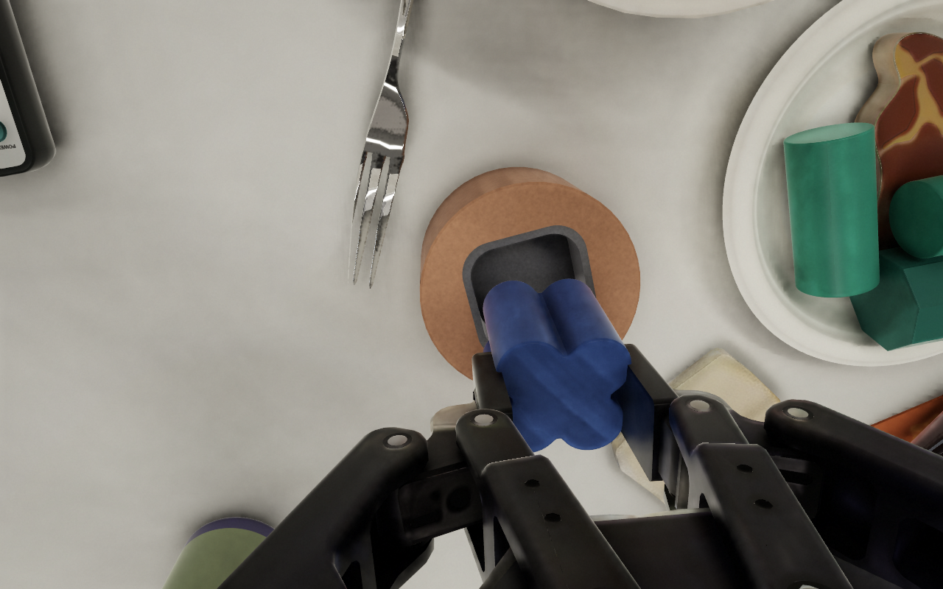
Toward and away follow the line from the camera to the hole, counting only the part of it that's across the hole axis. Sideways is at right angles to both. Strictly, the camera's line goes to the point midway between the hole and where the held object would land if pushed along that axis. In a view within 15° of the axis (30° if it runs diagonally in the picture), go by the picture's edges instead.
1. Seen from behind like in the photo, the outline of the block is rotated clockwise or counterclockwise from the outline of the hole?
clockwise
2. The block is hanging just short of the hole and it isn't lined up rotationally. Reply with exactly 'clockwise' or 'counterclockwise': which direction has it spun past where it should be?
clockwise
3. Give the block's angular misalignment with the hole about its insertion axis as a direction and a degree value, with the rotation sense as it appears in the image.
clockwise 14 deg
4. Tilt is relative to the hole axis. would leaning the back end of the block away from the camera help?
no
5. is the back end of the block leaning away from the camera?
yes
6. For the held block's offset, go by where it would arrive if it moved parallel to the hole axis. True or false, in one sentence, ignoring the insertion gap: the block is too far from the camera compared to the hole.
True, it is too far from the camera.
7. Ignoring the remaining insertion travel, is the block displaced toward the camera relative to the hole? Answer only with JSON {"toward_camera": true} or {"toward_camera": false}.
{"toward_camera": false}
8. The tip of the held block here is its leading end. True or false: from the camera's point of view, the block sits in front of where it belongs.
False
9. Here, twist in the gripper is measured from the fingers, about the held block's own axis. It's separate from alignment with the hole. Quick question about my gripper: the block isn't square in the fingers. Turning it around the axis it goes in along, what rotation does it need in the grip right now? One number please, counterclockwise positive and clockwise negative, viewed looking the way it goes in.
2°
